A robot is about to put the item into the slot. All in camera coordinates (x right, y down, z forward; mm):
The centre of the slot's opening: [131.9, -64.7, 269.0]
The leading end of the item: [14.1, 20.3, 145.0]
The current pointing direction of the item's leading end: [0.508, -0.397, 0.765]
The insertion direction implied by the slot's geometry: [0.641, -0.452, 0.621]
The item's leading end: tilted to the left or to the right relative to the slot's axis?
Left
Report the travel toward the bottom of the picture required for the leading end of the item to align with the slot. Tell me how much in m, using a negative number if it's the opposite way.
0.0043
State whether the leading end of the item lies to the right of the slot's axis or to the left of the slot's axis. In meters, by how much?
Right, 0.0059 m
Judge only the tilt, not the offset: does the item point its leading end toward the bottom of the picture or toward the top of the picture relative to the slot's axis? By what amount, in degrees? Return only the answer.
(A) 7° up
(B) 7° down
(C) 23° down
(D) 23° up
B
